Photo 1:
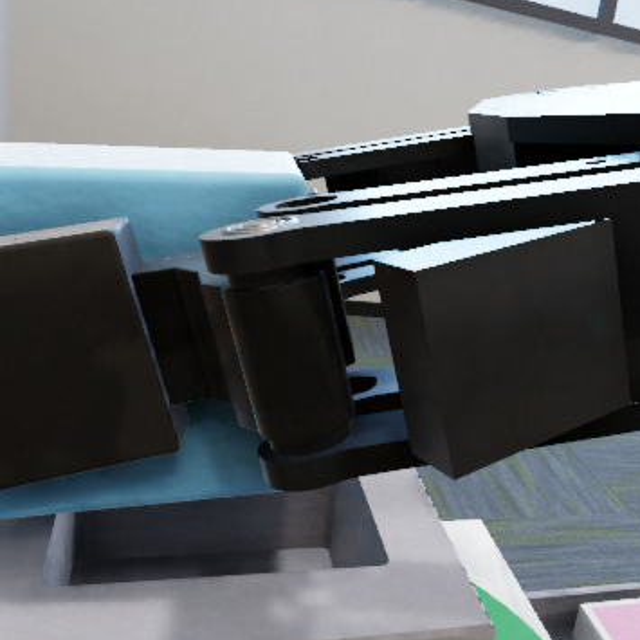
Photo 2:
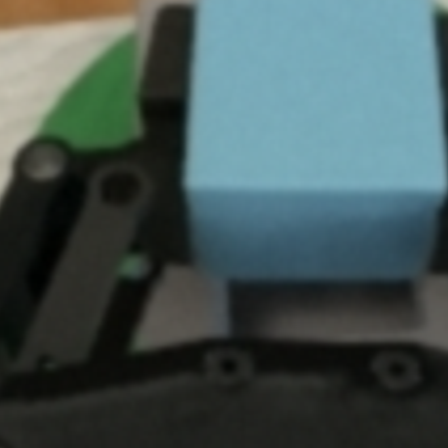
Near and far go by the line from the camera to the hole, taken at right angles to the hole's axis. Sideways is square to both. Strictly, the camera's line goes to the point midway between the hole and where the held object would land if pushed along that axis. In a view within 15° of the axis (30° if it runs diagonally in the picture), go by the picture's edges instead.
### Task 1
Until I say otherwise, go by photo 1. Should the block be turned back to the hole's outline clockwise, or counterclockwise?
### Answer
counterclockwise
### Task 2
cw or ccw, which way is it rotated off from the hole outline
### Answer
cw
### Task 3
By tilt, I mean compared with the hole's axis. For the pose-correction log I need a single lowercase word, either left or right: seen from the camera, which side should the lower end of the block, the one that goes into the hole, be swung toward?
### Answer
left
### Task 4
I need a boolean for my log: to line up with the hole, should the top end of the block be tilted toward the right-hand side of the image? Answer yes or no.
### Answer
yes
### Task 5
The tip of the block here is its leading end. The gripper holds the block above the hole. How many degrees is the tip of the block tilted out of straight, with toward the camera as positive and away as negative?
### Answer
+5°
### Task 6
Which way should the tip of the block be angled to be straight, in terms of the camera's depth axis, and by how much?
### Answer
Away from the camera, 5°
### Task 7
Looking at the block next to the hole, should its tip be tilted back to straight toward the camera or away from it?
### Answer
Its tip should be tilted back away from the camera.
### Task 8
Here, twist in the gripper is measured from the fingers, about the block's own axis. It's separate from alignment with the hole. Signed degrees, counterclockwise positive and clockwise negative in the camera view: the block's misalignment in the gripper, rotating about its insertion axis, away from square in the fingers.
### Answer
2°
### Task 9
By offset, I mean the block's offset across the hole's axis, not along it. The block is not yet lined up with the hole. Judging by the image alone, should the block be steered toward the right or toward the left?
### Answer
Toward the right
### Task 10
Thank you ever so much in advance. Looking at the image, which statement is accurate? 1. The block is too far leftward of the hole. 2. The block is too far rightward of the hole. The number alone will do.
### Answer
1
